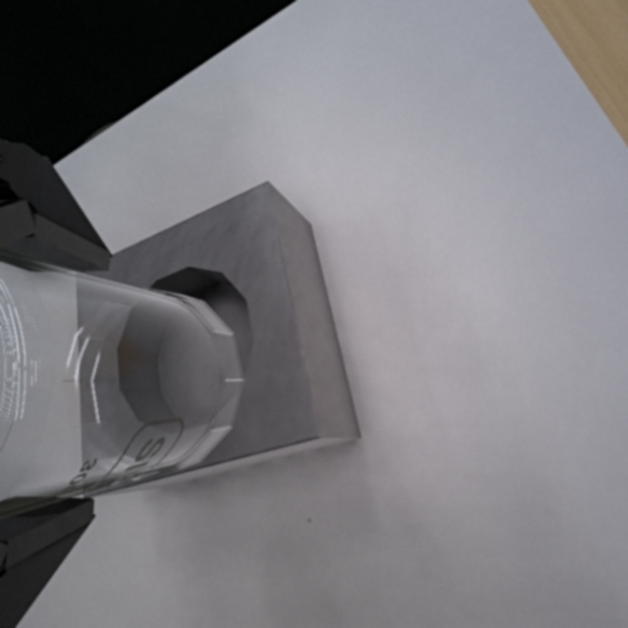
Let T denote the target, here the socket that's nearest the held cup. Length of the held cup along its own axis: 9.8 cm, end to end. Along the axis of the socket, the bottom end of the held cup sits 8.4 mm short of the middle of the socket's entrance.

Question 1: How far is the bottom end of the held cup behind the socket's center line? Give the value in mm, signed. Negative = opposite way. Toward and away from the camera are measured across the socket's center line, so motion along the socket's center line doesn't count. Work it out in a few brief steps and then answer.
Leading end at (163,380), socket at (180,346)
Gap along the axis ≈ 8.4 mm
Pushed straight in, it lands at (176,382)
Its miss has a component of 5.1 px toward the viewer
Scale that way ≈ 1.73 px/mm
Offset = 5.1 / 1.73 = 2.9 mm
Answer: -2.9
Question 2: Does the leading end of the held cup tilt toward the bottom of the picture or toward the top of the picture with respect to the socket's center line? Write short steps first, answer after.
Leading end at (163,380)
50 mm back along its center line: (72,380)
If it were straight, that would be at (61,364)
The difference has a component of 13.5 px toward the bottom of the picture
At about 3.08 px/mm, that's 13.5 / 3.08 = 4.4 mm
Its back end leans asin(4.4 / 50) = 5° that way, so its leading end points toward the top of the picture
Answer: up
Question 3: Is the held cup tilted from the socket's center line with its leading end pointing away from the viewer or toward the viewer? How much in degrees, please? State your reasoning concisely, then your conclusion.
If it were straight, the held cup would be seen about 42° from end-on
It's seen about 35° from end-on
Its back end leans 42 - 35 = 7° toward the viewer, so its leading end points away from the viewer
Answer: away, 7 deg
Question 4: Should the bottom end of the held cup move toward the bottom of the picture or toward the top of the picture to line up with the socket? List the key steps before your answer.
Leading end at (163,380), socket at (180,346)
Gap along the axis ≈ 8.4 mm
Pushed straight in, it lands at (176,382)
Its miss has a component of 35.9 px toward the bottom of the picture
Scale that way ≈ 2.24 px/mm
Offset = 35.9 / 2.24 = 16.0 mm
Answer: up
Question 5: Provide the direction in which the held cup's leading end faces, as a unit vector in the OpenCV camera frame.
[0.29, 0.13, 0.95]
